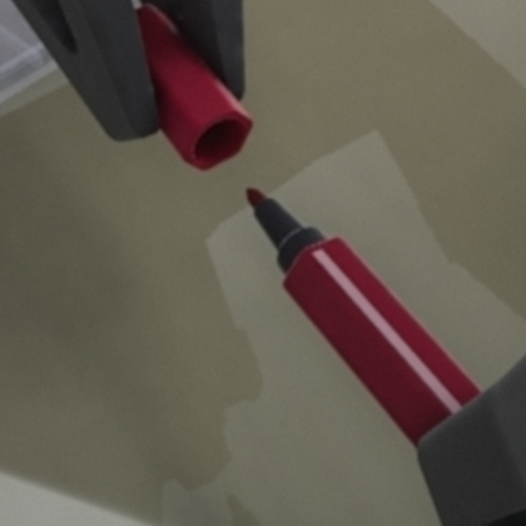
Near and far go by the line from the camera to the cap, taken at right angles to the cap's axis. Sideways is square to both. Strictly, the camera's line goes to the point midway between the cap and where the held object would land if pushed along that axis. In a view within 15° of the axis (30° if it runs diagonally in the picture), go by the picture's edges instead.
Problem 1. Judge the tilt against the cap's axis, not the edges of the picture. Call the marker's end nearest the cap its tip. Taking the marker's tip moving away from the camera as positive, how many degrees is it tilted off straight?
6°
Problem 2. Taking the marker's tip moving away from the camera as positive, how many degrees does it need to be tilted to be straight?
-6°
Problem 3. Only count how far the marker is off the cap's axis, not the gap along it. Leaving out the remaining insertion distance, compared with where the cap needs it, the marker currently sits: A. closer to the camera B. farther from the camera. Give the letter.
B
